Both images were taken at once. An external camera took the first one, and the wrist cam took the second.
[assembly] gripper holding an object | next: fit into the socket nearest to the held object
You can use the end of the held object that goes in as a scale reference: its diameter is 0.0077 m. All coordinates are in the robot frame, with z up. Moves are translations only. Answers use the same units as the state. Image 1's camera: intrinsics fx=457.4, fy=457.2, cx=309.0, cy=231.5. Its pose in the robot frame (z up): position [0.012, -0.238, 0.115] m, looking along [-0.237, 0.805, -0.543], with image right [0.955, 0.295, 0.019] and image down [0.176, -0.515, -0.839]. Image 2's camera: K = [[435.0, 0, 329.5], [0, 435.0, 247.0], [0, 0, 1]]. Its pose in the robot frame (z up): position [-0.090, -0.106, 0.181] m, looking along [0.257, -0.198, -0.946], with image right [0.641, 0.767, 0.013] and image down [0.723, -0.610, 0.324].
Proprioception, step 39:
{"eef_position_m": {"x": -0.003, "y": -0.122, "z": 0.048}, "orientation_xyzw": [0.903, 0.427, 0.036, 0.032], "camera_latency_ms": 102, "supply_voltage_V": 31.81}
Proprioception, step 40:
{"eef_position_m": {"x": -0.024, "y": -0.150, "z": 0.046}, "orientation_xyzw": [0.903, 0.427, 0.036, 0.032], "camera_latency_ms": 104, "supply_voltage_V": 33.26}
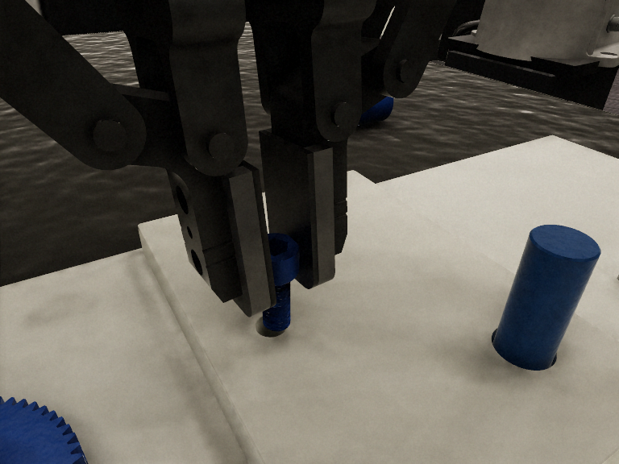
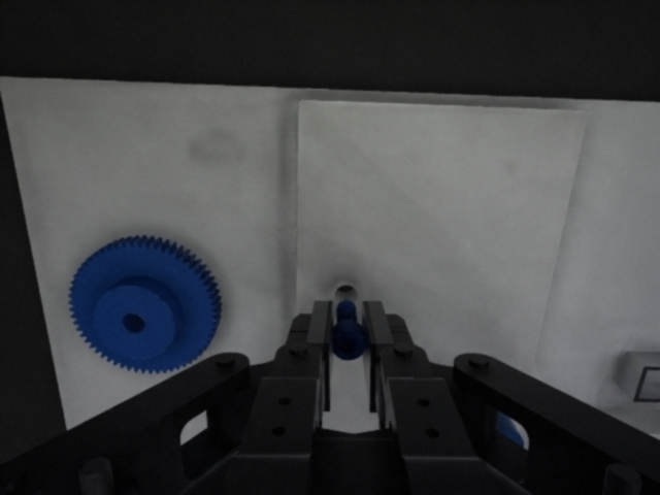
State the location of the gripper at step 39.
{"x": -0.003, "y": -0.122, "z": 0.048}
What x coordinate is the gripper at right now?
-0.024
